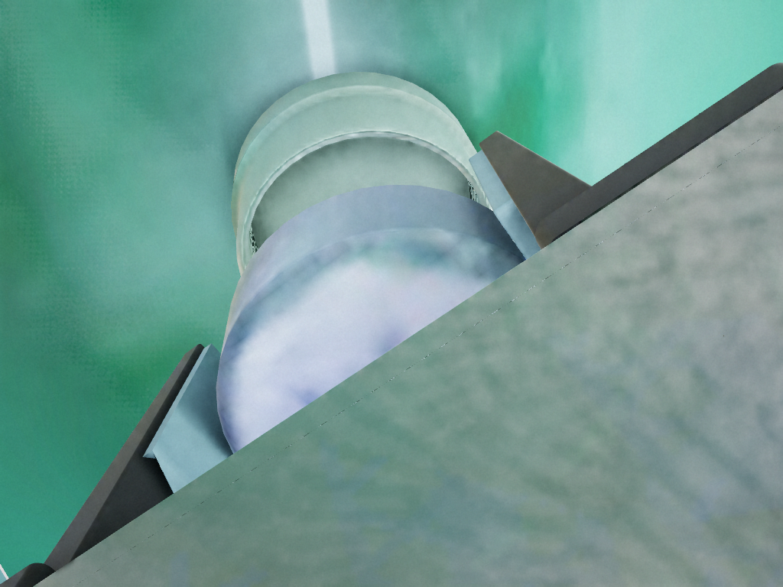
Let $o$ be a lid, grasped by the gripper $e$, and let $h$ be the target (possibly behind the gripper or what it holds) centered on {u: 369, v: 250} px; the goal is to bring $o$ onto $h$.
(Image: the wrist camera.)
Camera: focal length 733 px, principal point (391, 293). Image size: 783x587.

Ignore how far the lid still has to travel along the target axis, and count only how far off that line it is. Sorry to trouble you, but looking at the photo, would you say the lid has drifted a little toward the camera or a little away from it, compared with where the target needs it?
away
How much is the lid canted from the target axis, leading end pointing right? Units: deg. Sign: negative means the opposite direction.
1
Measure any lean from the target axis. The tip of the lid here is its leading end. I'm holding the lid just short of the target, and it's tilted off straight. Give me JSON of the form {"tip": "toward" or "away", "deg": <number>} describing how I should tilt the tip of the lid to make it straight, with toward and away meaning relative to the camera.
{"tip": "toward", "deg": 4}
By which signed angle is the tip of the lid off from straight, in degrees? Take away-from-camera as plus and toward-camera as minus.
+4°
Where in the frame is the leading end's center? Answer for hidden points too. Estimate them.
(393, 337)
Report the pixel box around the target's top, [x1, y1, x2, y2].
[237, 125, 498, 354]
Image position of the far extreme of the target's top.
(392, 352)
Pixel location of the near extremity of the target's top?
(342, 126)
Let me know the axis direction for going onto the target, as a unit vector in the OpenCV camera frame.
[-0.13, -0.54, 0.83]
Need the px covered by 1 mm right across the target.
4.5
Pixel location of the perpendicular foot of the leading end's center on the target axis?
(385, 326)
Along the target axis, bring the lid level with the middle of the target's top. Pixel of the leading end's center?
(376, 261)
